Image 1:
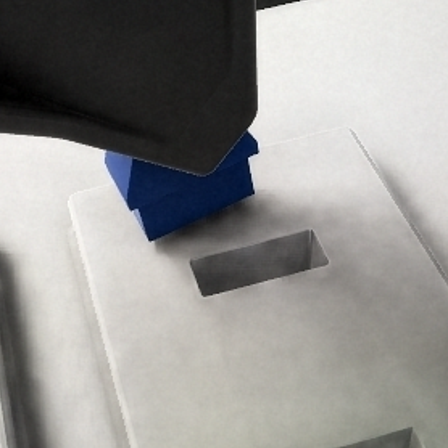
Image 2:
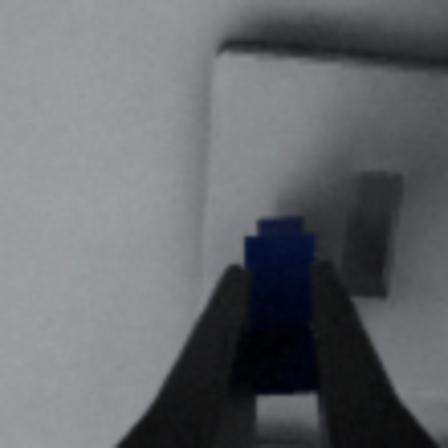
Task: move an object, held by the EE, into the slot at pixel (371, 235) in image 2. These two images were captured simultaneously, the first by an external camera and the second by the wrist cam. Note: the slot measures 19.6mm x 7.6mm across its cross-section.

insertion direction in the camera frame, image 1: [0.09, 0.68, 0.72]
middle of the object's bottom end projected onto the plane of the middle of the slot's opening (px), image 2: [284, 269]
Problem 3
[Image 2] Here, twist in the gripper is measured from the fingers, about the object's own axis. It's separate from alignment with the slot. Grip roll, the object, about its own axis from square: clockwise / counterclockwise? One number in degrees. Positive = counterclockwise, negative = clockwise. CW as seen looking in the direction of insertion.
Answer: 0
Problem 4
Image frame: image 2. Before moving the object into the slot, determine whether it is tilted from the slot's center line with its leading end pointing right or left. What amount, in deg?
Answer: left, 1°
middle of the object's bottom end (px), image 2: [284, 274]
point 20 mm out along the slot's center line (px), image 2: [381, 278]
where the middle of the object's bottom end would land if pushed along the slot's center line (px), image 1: [195, 215]
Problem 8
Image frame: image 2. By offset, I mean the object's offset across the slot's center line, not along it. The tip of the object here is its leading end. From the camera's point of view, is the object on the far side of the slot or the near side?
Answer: The far side
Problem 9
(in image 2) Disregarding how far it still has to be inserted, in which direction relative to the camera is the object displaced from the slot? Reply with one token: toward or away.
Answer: away
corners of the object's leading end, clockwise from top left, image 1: [134, 214], [236, 167], [255, 193], [149, 242]
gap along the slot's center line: 2.5 mm
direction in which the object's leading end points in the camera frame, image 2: [-0.01, -0.48, 0.87]
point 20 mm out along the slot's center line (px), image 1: [255, 163]
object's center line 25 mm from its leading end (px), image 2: [283, 358]
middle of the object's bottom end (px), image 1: [194, 204]
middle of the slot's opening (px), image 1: [258, 261]
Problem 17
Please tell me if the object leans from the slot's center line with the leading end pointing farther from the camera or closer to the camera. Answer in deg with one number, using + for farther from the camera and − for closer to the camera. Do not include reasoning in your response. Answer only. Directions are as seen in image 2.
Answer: -7
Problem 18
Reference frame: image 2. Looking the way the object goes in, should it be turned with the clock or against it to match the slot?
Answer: With it
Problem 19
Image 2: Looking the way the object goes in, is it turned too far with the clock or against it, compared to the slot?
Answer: Against it
